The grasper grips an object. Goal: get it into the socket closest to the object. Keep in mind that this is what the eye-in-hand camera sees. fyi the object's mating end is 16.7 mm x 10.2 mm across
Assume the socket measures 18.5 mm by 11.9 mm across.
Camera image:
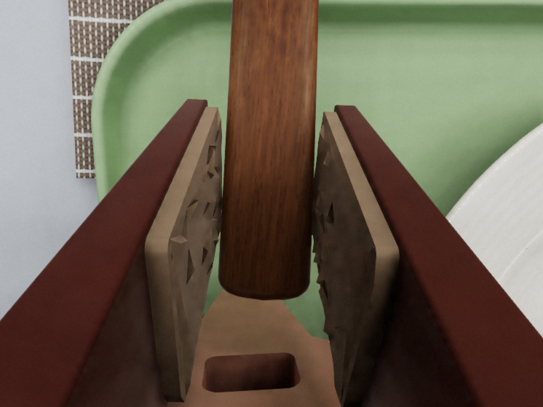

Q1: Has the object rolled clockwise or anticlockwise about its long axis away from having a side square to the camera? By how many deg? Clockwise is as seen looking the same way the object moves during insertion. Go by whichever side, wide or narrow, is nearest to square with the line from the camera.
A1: 1° anticlockwise
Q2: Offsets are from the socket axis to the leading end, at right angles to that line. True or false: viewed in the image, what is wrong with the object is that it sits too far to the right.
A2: True
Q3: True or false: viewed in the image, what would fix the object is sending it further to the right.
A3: False
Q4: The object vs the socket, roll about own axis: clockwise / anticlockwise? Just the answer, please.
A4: Clockwise
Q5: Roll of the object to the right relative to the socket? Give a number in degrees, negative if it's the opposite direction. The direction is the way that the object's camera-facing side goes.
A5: -4
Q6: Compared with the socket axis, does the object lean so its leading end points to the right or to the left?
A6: Left
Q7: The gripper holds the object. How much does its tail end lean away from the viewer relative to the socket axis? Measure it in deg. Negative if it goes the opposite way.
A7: 5
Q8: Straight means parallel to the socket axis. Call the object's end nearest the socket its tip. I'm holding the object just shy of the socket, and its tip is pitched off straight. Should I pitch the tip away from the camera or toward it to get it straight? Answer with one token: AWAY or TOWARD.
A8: AWAY
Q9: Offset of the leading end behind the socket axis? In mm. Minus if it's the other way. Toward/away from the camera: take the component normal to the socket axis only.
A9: -0.3
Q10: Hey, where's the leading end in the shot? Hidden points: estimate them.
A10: (263, 295)
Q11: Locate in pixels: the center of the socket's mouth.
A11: (250, 371)
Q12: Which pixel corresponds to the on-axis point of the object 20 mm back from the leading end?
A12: (267, 189)
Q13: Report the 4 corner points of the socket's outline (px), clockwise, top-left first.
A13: (205, 356), (293, 351), (302, 387), (200, 393)
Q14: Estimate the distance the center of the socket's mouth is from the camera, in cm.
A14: 8.5 cm
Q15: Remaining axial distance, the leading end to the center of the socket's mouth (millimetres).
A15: 15.6 mm
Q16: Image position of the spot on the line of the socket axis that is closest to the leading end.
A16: (248, 295)
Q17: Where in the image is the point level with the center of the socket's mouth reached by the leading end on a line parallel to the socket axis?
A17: (265, 371)
